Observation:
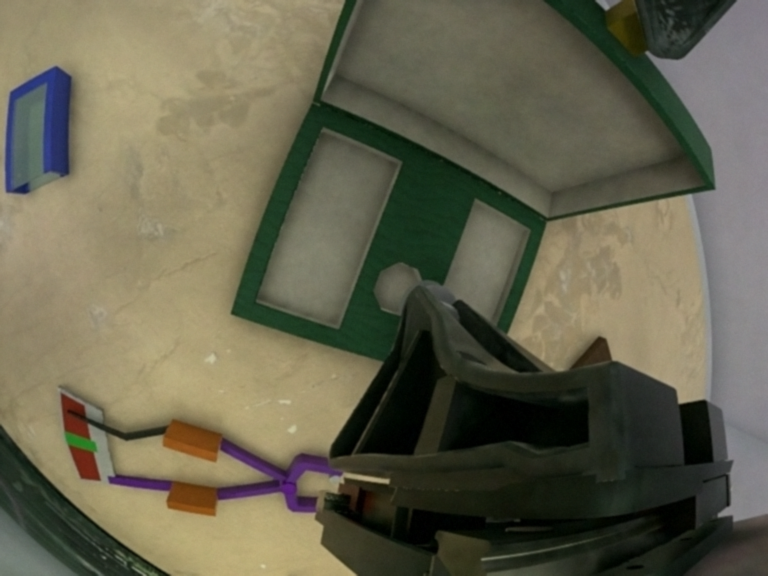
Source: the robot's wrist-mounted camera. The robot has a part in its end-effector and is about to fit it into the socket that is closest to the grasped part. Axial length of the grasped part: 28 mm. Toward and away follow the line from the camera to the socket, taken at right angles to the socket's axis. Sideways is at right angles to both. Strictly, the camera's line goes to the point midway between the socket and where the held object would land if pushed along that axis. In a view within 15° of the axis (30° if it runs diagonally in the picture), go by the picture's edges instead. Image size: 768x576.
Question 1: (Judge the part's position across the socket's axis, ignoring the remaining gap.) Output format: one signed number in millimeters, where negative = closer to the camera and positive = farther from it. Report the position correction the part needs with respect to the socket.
-3.7
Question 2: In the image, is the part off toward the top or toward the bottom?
Bottom
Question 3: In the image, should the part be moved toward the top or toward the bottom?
Top
